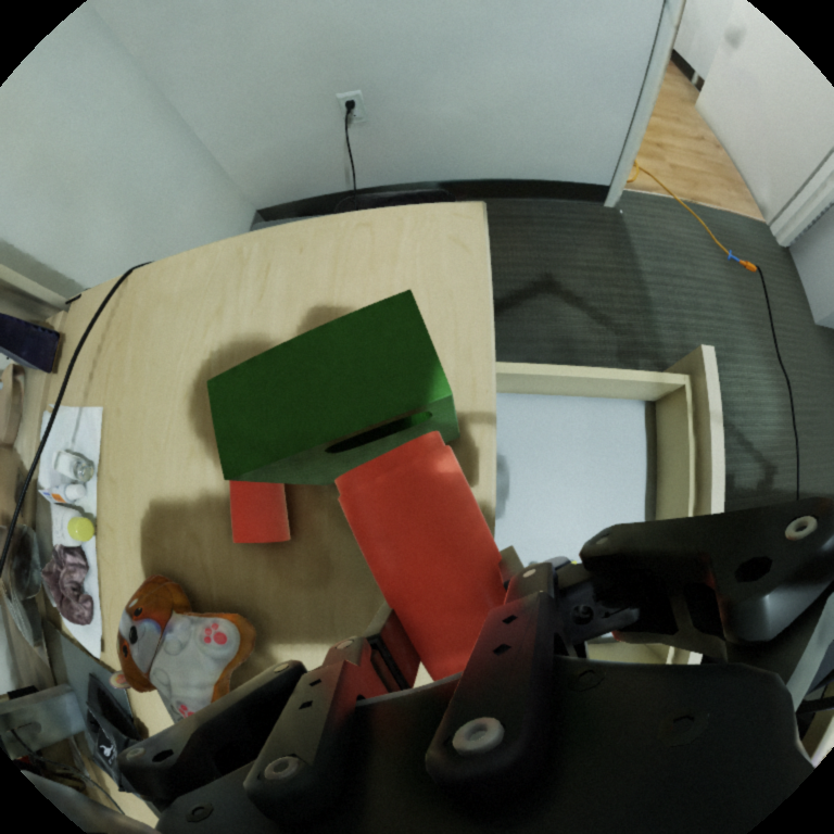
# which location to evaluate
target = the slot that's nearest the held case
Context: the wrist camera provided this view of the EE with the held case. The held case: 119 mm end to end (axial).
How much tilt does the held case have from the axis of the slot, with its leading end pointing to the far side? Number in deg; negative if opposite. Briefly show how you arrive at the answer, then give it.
Leading end at (387, 457)
50 mm back along its center line: (448, 587)
If it were straight, that would be at (434, 592)
The difference has a component of 0.9 px to the near side
At about 0.68 px/mm, that's 0.9 / 0.68 = 1.3 mm
Its rear end leans asin(1.3 / 50) = 1° that way, so its leading end points to the far side
So: 1

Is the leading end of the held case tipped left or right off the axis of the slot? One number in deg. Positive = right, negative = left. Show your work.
Leading end at (387, 457)
50 mm back along its center line: (448, 587)
If it were straight, that would be at (434, 592)
The difference has a component of 14.9 px right
At about 2.93 px/mm, that's 14.9 / 2.93 = 5.1 mm
Its rear end leans asin(5.1 / 50) = 6° that way, so its leading end points left
So: -6

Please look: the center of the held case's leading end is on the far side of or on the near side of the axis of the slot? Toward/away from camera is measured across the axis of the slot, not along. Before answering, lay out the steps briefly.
Leading end at (387, 457), slot at (378, 433)
Gap along the axis ≈ 11.3 mm
Pushed straight in, it lands at (377, 427)
Its miss has a component of 6.5 px to the near side
Scale that way ≈ 0.61 px/mm
Offset = 6.5 / 0.61 = 10.7 mm
So: near side

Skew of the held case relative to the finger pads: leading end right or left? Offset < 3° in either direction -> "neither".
neither

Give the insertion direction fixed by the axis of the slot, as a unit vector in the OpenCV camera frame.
[-0.33, -0.92, 0.22]

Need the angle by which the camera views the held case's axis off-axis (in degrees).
80

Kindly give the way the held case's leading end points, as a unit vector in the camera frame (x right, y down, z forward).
[-0.42, -0.87, 0.24]

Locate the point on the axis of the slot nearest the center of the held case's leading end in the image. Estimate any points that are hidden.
(387, 461)
